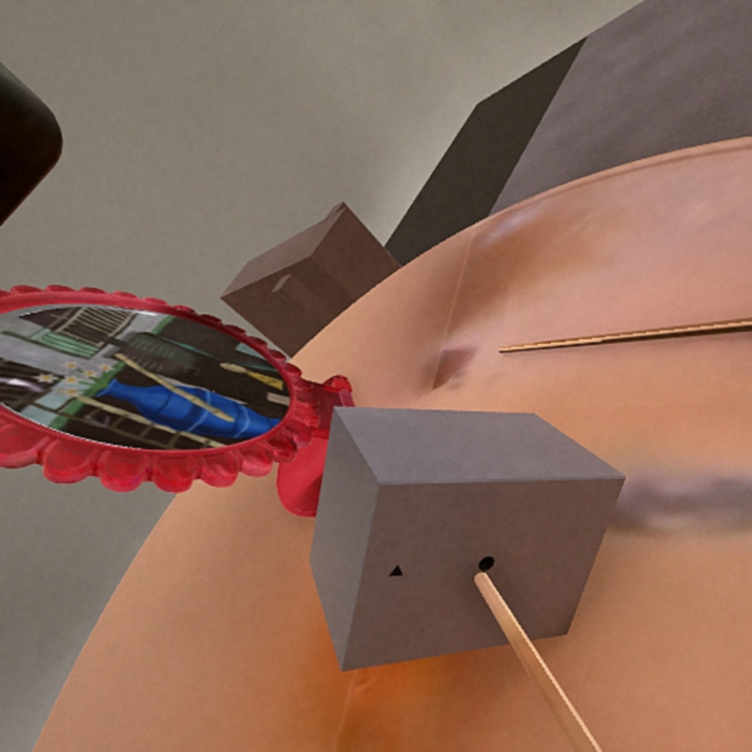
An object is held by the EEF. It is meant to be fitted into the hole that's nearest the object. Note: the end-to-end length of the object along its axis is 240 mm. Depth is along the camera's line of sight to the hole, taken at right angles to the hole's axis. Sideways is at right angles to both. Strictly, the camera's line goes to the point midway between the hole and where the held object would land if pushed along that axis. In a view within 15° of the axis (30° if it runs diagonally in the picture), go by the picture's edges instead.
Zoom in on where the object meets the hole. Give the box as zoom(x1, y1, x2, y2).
zoom(430, 500, 580, 650)
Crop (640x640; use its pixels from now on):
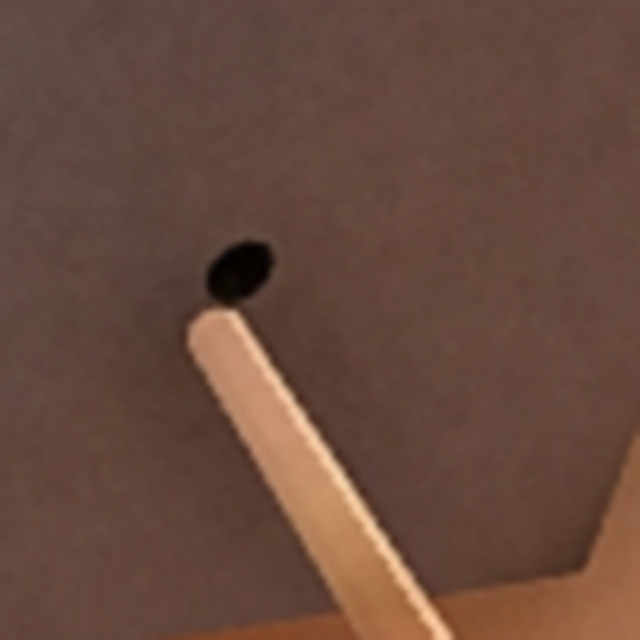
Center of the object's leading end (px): [216, 335]
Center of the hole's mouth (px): [239, 271]
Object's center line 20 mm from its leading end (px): [350, 550]
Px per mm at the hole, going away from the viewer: 10.3
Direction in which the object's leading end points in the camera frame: [-0.17, -0.21, 0.96]
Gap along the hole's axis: 0.16 cm
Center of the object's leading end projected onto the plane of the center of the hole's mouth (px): [204, 318]
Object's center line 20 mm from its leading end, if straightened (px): [394, 583]
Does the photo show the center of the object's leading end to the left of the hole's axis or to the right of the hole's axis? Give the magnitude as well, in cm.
Left, 0.37 cm
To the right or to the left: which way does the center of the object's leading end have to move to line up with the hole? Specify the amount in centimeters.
Right, 0.37 cm
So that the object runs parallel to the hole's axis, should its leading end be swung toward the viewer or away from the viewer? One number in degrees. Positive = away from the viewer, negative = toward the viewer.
-12.0
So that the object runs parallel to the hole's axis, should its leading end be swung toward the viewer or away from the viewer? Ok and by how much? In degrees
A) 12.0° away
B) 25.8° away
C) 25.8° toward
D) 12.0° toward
D
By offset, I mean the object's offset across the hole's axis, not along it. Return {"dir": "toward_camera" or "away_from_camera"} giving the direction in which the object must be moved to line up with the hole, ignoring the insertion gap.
{"dir": "toward_camera"}
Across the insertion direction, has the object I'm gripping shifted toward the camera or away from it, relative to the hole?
It has shifted away from the camera.
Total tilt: 12.2°
